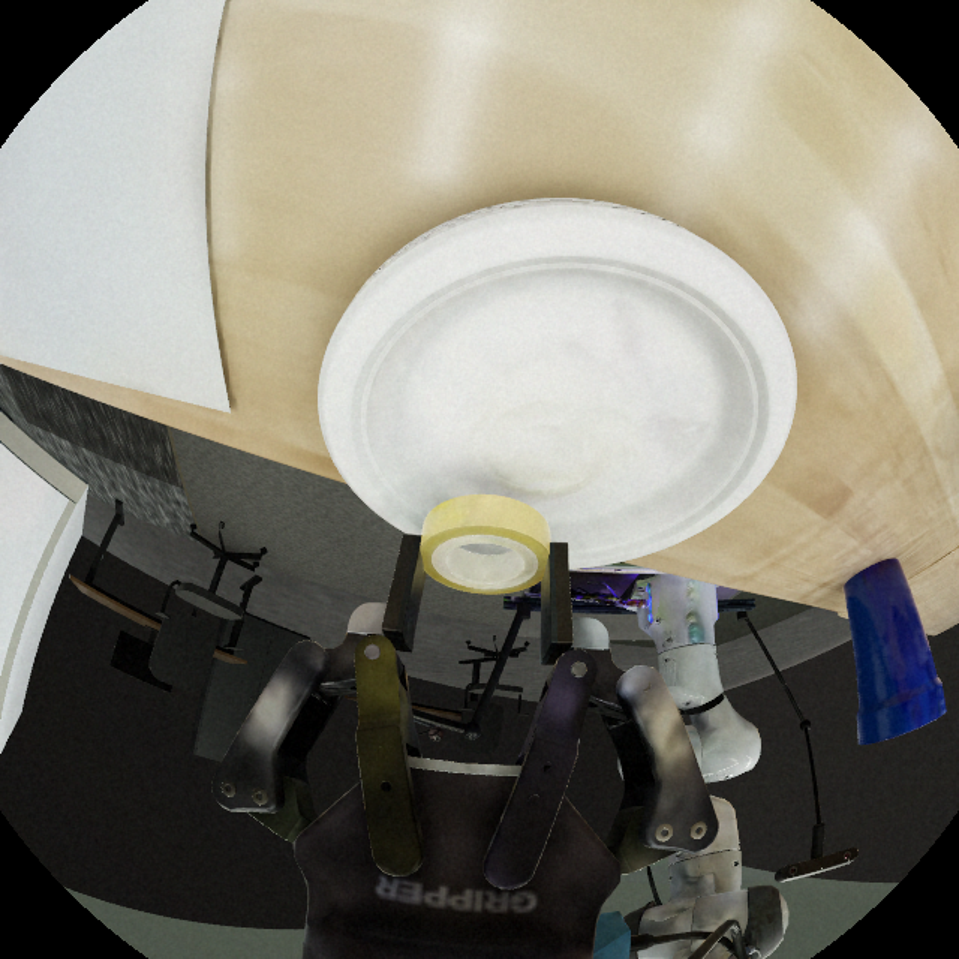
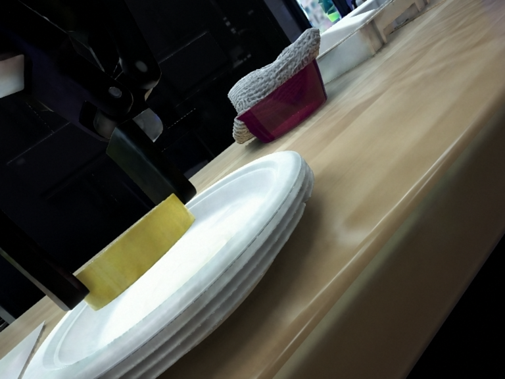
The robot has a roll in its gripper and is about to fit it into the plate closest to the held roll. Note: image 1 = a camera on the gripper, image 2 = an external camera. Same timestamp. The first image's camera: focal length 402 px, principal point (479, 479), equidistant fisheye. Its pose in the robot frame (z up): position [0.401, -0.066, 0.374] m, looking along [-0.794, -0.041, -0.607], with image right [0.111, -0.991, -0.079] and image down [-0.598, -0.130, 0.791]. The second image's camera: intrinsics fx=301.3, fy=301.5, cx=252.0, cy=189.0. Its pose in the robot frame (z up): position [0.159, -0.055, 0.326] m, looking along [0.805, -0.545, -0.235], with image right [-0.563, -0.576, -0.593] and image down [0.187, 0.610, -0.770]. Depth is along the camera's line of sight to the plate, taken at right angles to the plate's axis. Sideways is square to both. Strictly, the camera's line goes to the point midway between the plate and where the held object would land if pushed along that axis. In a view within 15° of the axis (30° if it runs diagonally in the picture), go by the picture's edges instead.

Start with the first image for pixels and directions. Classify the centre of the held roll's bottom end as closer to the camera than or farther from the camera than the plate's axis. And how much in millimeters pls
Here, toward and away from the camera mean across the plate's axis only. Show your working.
The first image: leading end at (486, 534), plate at (566, 465)
The second image: leading end at (148, 259), plate at (170, 241)
Let g be the gap along the axis, d the offset away from the first image's camera, and s the offset to the right in the first image
s ≈ -26.5 mm
In the first image it looks 22.7 mm out along the axis: 0.77 g + 0.63 d + 0.09 s = 22.7
In the second image it looks 0.3 mm out along the axis: 0.98 g - 0.18 d + 0.09 s = 0.3
Solving: g = 8.2 mm, d = 29.8 mm
So: Farther, 29.8 mm
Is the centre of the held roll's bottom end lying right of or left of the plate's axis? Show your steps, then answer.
Leading end at (486, 534), plate at (566, 465)
Gap along the axis ≈ 8.1 mm
Pushed straight in, it lands at (487, 516)
Its miss has a component of 78.0 px left
Scale that way ≈ 2.94 px/mm
Offset = 78.0 / 2.94 = 26.5 mm
So: Left
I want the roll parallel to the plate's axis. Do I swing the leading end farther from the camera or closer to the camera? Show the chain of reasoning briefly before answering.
If it were straight, the roll would be seen about 60° from end-on
It's seen about 55° from end-on
Its rear end leans 60 - 55 = 5° closer to the camera, so its leading end points farther from the camera
So: Closer
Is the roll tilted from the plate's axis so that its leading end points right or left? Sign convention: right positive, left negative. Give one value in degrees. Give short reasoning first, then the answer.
Leading end at (486, 534)
10 mm back along its center line: (484, 558)
If it were straight, that would be at (484, 559)
The difference has a component of 0.6 px right
At about 2.87 px/mm, that's 0.6 / 2.87 = 0.2 mm
Its rear end leans asin(0.2 / 10) = 1° that way, so its leading end points left
So: -1
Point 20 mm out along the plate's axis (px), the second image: (143, 211)
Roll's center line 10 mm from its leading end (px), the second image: (129, 240)
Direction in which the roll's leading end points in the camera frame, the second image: [0.64, 0.75, 0.16]
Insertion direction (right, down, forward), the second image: [0.59, 0.77, 0.24]
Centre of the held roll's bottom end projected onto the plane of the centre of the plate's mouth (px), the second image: (162, 275)
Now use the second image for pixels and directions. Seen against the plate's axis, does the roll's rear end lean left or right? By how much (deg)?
Left, 1 degree
